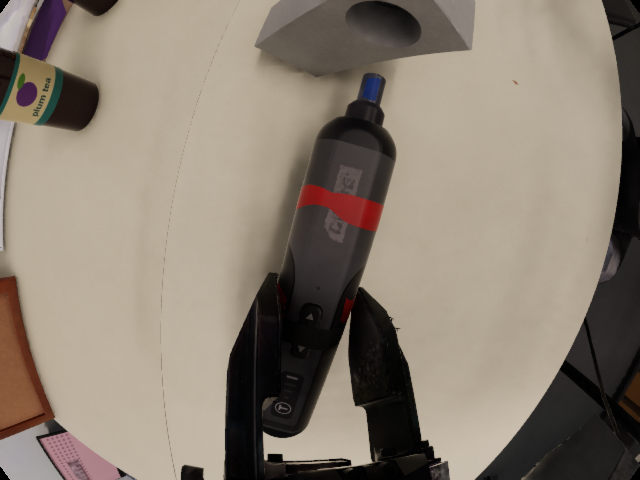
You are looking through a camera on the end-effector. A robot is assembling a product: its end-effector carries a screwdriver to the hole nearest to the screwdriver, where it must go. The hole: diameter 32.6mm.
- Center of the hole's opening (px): (383, 26)
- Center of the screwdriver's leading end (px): (374, 78)
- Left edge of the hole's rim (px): (345, 17)
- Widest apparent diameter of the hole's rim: 78 px
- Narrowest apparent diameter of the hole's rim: 43 px
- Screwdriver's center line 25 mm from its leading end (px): (361, 128)
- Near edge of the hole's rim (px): (388, 2)
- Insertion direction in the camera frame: [0.27, -0.95, -0.16]
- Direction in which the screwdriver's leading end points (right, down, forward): [0.26, -0.95, -0.15]
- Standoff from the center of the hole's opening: 21.0 mm
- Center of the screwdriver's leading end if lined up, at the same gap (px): (372, 63)
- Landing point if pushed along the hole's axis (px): (384, 42)
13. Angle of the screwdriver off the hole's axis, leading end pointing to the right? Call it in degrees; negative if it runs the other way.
0
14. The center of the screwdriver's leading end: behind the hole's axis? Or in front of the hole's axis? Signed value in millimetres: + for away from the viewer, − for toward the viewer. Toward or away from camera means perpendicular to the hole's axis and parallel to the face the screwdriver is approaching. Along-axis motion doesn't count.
12.6
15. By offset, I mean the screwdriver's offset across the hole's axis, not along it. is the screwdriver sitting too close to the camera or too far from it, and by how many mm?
too far from the camera, 12.6 mm
